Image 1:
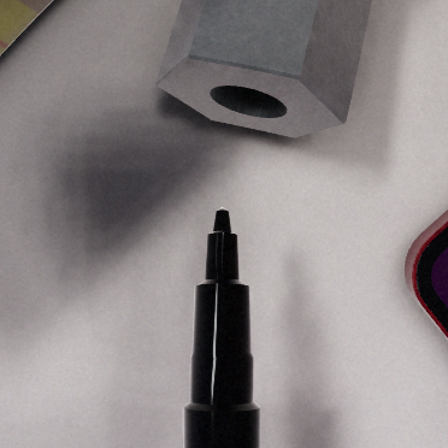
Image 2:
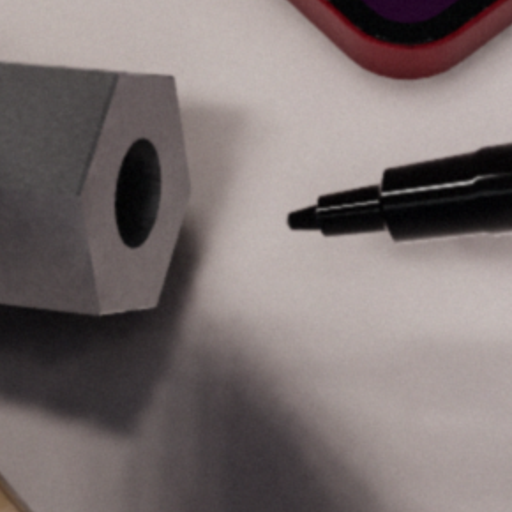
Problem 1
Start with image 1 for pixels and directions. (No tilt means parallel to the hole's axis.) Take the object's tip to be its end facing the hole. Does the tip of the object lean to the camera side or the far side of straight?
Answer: It leans to the far side, by 5°.
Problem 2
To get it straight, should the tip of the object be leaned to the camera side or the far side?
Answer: Lean it 5° to the camera side.
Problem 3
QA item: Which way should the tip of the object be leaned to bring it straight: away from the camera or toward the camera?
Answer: The tip should be leaned 5° toward the camera.
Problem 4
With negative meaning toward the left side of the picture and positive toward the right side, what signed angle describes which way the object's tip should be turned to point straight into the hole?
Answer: +14°
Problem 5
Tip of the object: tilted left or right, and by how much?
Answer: Left by 14°
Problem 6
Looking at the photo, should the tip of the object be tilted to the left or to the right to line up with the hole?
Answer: To the right.
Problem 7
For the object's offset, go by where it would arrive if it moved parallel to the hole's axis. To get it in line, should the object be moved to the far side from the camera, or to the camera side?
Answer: To the camera side, 3.6 mm.
